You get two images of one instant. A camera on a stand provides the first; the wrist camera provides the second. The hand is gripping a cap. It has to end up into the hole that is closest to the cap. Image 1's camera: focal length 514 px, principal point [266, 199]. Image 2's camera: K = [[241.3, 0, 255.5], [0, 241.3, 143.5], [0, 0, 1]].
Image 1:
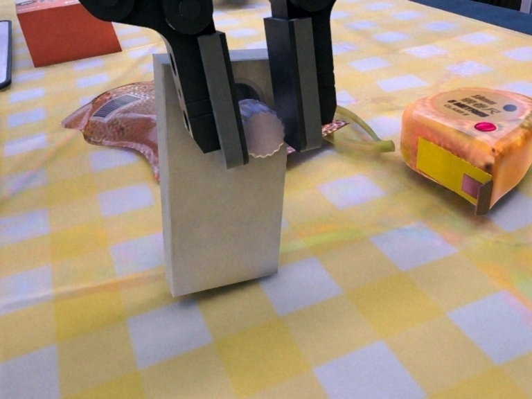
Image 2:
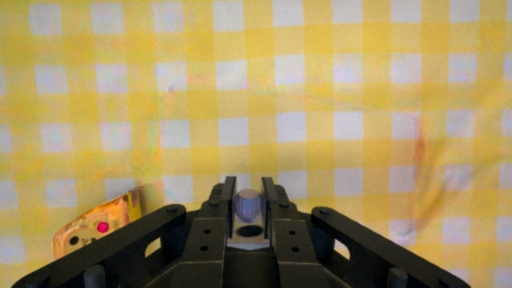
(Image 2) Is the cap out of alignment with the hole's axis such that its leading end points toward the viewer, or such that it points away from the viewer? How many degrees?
away, 13°
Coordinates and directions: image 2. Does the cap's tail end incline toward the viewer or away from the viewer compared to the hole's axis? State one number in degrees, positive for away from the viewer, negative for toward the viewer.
-13
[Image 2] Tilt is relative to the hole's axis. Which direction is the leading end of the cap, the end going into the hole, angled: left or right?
left
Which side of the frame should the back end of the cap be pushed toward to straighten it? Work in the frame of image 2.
Left
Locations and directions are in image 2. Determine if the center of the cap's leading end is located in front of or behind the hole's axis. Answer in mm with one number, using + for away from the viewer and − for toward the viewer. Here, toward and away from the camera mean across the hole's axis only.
2.7
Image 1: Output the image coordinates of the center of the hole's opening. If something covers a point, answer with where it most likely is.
[236, 108]
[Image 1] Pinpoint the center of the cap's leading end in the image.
[248, 125]
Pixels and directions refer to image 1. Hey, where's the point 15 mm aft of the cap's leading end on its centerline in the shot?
[261, 133]
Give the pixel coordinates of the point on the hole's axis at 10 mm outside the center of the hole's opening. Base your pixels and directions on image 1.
[247, 119]
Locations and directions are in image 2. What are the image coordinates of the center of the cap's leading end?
[248, 215]
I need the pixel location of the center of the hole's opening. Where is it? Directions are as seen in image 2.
[250, 230]
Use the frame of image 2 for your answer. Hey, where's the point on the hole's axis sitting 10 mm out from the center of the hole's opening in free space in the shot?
[249, 215]
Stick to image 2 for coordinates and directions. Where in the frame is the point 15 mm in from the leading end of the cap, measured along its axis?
[248, 195]
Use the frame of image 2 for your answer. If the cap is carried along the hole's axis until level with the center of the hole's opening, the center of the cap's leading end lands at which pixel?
[249, 229]
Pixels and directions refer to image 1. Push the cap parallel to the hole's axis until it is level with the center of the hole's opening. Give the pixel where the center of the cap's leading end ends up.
[239, 115]
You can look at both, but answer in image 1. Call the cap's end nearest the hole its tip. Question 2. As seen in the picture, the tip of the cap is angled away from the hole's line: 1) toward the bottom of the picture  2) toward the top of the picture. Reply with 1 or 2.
1
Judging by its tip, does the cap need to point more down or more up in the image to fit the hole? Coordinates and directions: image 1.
up
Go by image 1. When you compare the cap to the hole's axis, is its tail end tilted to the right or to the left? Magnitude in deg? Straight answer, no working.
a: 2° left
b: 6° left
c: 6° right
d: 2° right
b
